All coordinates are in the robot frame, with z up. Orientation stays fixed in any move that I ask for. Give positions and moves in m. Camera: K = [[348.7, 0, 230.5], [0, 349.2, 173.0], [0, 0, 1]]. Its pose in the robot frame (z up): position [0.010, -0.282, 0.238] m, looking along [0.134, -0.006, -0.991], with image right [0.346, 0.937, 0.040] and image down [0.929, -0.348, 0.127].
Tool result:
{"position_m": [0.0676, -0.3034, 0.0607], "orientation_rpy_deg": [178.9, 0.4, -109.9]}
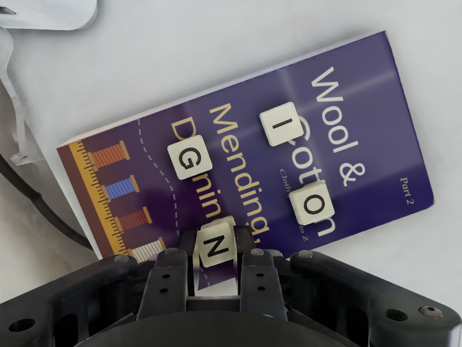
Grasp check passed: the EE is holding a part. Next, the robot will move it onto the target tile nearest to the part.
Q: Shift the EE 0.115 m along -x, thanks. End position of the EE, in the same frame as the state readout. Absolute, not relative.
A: [-0.0474, -0.3034, 0.0607]

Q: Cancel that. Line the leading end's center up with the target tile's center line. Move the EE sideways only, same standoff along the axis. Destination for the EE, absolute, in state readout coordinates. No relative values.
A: [0.0691, -0.3004, 0.0607]
